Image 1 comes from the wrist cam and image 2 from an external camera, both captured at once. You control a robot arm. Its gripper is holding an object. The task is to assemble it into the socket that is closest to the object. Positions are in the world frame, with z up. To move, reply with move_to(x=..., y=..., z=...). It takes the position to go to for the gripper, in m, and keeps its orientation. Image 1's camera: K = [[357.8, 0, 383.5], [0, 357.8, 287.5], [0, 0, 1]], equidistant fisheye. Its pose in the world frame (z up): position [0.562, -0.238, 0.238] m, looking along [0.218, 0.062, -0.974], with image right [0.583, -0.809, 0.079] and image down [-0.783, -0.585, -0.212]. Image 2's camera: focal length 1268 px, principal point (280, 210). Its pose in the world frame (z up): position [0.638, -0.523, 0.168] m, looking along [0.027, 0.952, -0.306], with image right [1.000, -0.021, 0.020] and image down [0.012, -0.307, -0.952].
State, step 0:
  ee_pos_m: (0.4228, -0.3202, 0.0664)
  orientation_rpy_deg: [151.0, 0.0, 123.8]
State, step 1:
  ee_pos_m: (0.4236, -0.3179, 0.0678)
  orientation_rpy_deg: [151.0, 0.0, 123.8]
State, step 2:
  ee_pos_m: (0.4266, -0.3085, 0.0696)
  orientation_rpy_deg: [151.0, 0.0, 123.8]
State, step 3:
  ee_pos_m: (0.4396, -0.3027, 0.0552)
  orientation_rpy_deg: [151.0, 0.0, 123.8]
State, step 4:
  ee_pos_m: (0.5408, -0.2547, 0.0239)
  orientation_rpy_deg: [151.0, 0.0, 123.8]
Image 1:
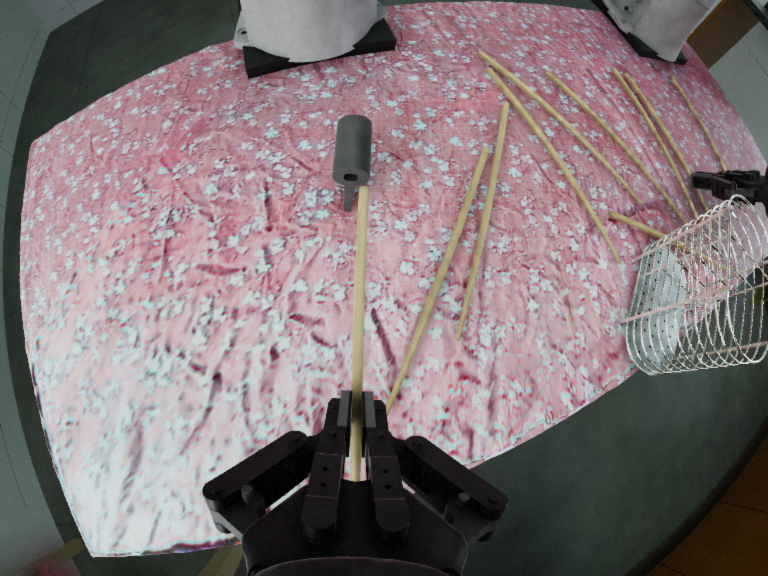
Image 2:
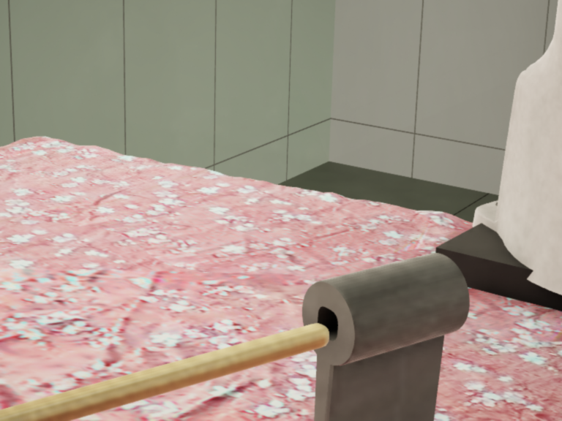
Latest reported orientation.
[151.0, 0.0, 123.8]

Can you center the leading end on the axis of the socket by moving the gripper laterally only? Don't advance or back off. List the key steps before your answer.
Now at (0.5408, -0.2547, 0.0239)
Move by (-0.0055, 0.0080, -0.0023)
x: 0.5408 - 0.0055 = 0.5353
y: -0.2547 + 0.0080 = -0.2467
z: 0.0239 - 0.0023 = 0.0216
Final answer: move_to(x=0.5353, y=-0.2467, z=0.0216)
